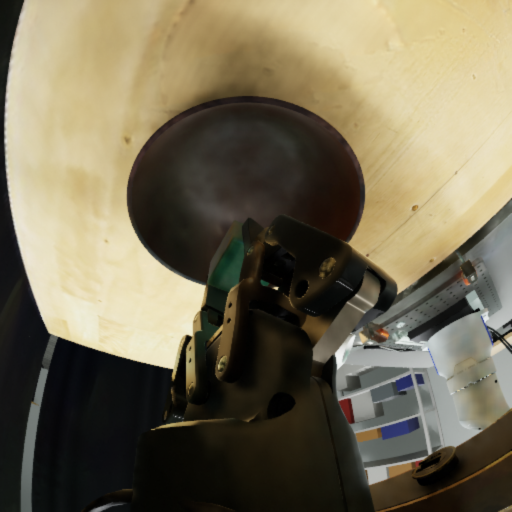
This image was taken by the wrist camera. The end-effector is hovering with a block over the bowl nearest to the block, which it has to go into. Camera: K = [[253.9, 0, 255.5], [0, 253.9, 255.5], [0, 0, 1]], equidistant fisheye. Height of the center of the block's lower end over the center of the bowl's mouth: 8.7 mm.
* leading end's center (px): (244, 251)
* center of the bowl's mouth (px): (246, 221)
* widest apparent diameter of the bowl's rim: 230 px
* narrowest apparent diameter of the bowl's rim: 185 px
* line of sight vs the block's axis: 32.9°
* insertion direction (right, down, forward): [-0.05, -0.74, 0.67]
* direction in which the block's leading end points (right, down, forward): [-0.07, -0.56, 0.83]
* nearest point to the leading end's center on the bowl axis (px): (247, 230)
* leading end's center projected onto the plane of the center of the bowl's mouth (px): (244, 243)
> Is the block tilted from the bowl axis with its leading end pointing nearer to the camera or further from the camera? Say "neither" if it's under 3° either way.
further
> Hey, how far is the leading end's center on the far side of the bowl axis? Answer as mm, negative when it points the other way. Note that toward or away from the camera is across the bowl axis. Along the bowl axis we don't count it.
21
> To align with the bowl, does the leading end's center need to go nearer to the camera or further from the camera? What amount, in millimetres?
nearer, 21 mm
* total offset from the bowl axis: 21 mm
